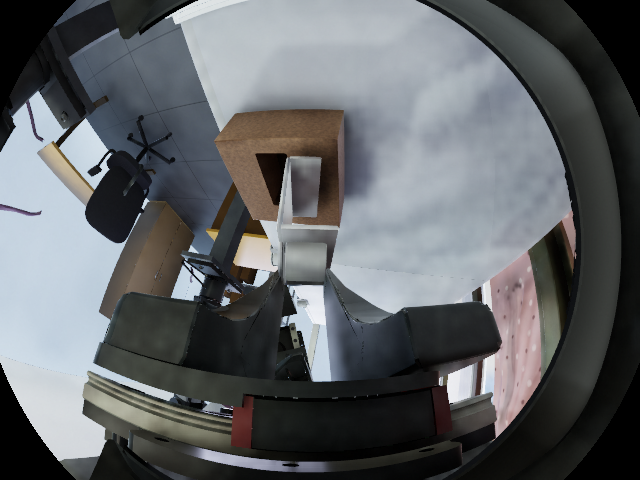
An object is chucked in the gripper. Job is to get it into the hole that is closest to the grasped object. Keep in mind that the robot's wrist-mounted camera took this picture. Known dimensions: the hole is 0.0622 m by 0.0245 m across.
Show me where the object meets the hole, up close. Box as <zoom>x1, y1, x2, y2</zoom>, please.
<zoom>170, 60, 410, 300</zoom>
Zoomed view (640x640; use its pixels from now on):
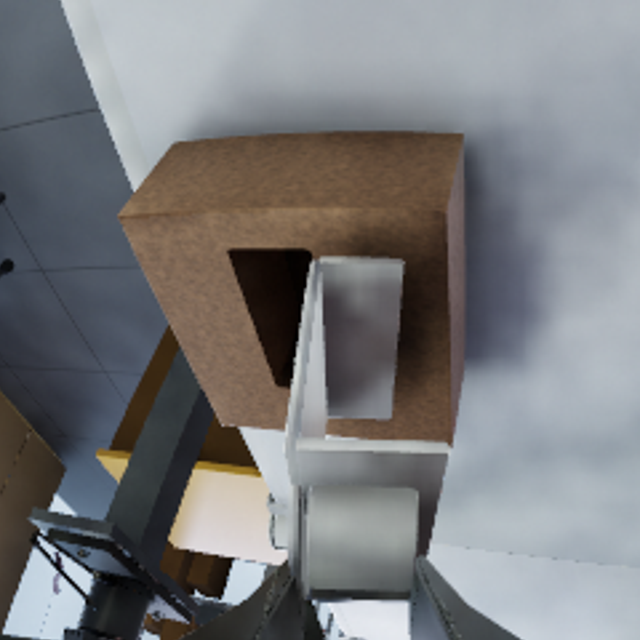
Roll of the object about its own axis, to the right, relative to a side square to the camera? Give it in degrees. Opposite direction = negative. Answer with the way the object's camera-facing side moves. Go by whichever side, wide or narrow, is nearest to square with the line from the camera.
-2
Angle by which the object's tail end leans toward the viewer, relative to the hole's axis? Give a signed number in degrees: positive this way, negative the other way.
8
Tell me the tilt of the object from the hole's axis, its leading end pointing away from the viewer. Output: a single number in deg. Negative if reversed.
8
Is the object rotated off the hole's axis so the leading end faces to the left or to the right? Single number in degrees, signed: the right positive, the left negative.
-8
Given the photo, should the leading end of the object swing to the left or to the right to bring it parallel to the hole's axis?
Right
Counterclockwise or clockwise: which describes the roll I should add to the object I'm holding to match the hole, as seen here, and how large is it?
Counterclockwise, 7°.
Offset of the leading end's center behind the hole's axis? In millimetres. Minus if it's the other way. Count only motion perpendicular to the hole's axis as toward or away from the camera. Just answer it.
-12.4
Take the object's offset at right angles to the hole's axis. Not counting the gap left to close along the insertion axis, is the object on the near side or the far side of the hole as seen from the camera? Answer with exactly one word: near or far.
near
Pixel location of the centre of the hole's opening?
[290, 327]
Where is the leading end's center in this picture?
[356, 343]
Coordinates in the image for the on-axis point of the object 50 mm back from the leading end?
[348, 493]
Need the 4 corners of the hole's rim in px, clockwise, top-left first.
[226, 248], [310, 249], [344, 392], [276, 387]
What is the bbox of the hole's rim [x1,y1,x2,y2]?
[226, 248, 344, 392]
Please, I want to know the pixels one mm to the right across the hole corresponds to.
3.3
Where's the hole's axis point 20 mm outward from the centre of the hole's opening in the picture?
[271, 378]
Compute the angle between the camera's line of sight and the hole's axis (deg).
51°
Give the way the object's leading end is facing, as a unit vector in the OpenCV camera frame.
[-0.01, -0.83, 0.56]
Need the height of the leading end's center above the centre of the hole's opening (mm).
8.3 mm
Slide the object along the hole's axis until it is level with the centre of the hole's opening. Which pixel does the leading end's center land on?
[362, 322]
